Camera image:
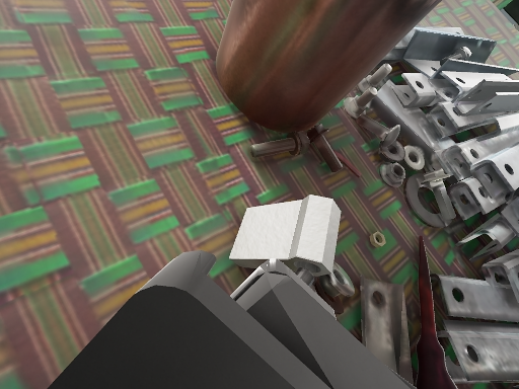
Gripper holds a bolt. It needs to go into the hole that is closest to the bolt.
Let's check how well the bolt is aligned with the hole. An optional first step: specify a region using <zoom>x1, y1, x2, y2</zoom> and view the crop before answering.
<zoom>250, 230, 360, 340</zoom>
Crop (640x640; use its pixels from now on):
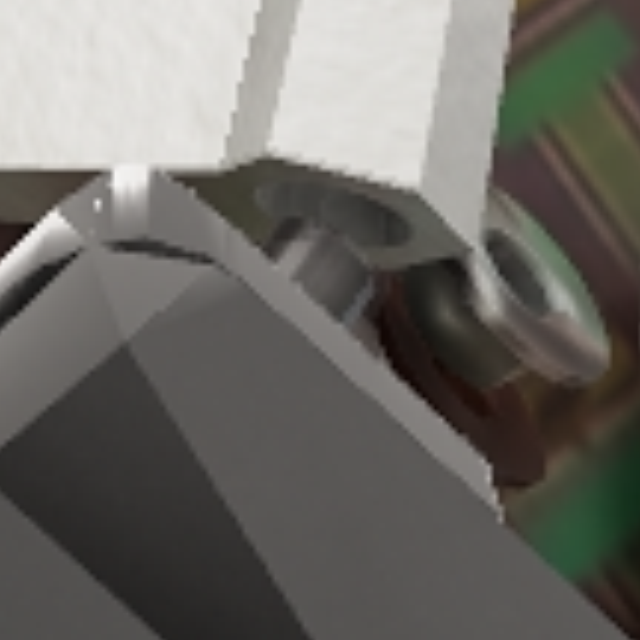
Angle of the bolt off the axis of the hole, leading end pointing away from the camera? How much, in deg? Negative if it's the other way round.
2.6
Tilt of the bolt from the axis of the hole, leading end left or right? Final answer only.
right
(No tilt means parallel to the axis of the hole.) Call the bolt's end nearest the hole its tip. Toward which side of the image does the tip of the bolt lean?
Right
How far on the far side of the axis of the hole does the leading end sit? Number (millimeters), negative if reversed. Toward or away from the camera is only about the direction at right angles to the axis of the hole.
2
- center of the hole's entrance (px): (332, 215)
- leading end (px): (331, 246)
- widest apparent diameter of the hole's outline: 164 px
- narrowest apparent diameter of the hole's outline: 54 px
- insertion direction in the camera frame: [0.28, -0.81, 0.52]
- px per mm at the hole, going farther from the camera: 3.8
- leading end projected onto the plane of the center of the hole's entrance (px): (336, 223)
